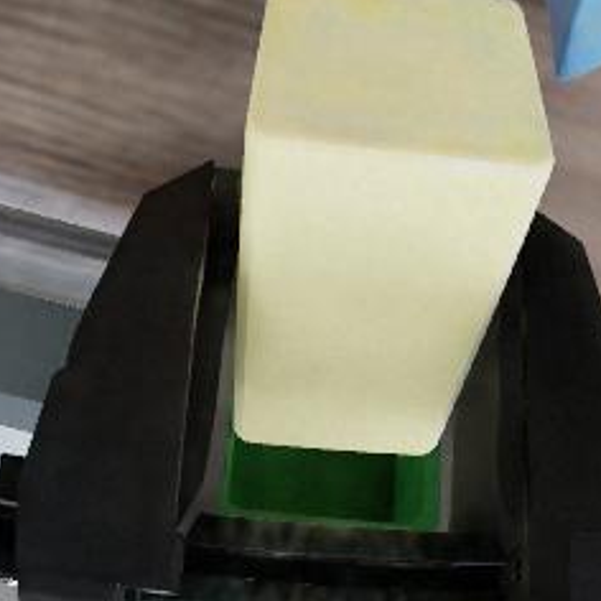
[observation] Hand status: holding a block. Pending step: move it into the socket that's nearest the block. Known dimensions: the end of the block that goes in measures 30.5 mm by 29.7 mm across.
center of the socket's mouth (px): (329,422)
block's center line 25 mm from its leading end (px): (358,264)
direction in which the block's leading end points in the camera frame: [-0.17, 0.71, 0.69]
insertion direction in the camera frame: [-0.18, 0.59, 0.79]
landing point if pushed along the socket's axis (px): (323,411)
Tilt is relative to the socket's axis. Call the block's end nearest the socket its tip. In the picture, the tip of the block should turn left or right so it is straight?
left
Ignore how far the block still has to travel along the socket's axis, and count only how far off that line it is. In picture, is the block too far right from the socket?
No
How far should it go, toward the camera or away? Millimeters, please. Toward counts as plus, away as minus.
+1.6 mm
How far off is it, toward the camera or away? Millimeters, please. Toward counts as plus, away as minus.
-1.6 mm
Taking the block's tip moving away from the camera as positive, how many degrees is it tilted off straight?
-9°
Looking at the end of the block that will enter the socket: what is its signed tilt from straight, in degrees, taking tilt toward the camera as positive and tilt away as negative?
9°
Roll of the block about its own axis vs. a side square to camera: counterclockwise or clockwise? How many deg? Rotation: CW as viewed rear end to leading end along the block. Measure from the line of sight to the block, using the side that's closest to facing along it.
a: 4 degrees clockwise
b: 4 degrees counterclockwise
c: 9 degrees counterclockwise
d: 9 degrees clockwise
c
